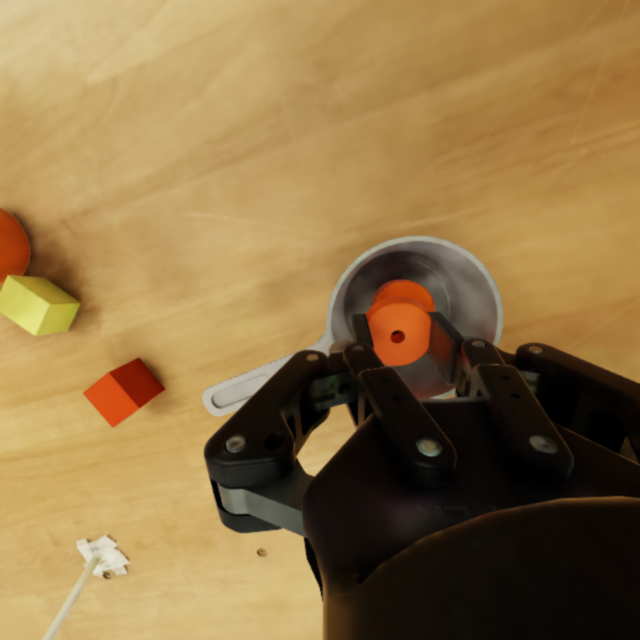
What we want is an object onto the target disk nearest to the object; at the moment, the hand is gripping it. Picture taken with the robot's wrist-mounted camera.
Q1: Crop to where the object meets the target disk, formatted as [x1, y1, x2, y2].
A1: [320, 230, 480, 390]
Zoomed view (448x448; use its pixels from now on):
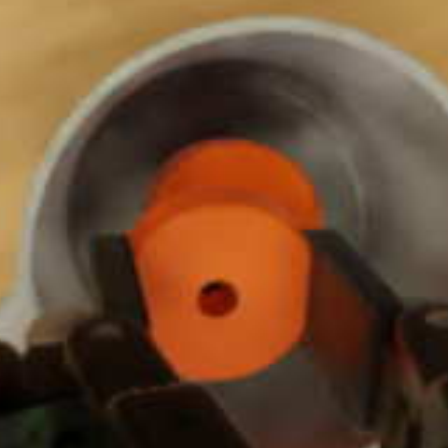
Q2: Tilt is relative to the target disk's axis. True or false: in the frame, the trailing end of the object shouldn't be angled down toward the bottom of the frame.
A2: True
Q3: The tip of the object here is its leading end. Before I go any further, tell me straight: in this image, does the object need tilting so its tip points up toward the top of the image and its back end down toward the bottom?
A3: No
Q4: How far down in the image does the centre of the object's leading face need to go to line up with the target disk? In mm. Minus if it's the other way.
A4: -5
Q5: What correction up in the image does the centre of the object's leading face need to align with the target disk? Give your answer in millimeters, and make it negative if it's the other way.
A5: 5
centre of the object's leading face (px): (208, 274)
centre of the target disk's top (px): (235, 227)
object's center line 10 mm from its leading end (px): (219, 297)
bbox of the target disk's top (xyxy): [150, 143, 321, 307]
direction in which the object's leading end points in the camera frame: [0.01, -0.41, 0.91]
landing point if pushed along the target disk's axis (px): (195, 247)
